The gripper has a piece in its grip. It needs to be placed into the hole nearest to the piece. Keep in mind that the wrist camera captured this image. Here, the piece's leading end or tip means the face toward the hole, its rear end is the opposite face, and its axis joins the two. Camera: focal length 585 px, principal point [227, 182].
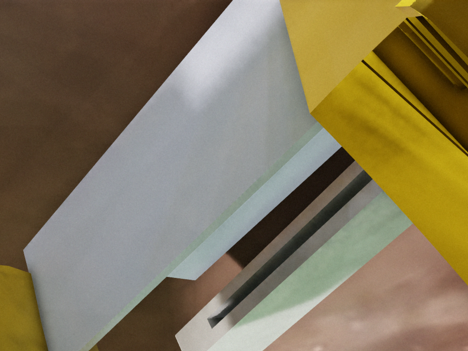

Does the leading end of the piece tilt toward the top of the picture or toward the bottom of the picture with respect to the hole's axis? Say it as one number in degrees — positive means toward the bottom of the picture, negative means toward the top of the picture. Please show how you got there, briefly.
Leading end at [291, 187]
30 mm back along its center line: [166, 150]
If it were straight, that would be at [163, 165]
The difference has a component of 14.7 px toward the top of the picture
At about 7.19 px/mm, that's 14.7 / 7.19 = 2.0 mm
Its rear end leans asin(2.0 / 30) = 4° that way, so its leading end points toward the bottom of the picture
Final answer: 4
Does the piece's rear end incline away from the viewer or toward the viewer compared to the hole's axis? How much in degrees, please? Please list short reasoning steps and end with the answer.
If it were straight, the piece would be seen about 37° from end-on
It's seen about 37° from end-on
Its rear end leans 37 - 37 = 0°
Final answer: 0°
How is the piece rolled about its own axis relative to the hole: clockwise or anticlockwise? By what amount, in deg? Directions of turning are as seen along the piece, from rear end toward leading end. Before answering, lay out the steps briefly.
Across its leading end, its midline runs from [193, 277] to [414, 74]
Matched to the hole, that would run from [194, 279] to [412, 71]
So it's rolled about 1° clockwise
Final answer: Clockwise, 1°
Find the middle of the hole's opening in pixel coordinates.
[301, 236]
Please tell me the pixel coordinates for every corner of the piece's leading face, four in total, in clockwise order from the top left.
[192, 274], [411, 71], [417, 77], [195, 280]
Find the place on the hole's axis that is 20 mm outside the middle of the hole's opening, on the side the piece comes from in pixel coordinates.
[227, 231]
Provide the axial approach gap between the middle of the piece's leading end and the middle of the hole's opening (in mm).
4.6 mm
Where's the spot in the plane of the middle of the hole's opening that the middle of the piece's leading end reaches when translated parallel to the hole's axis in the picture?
[306, 190]
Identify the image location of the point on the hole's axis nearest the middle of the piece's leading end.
[286, 235]
